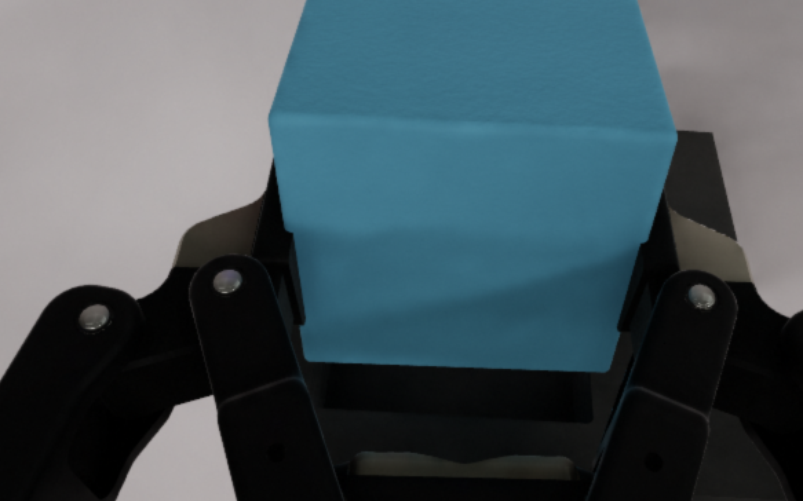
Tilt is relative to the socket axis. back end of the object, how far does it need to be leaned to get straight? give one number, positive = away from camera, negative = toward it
-7°

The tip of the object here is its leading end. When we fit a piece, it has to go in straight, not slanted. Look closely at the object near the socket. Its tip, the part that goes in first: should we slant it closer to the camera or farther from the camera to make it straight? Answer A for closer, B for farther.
B

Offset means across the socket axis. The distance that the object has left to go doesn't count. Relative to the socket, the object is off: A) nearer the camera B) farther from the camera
A

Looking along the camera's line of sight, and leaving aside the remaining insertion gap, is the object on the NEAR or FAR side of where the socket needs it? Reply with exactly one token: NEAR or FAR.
NEAR

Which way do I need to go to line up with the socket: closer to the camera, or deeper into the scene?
Deeper into the scene.
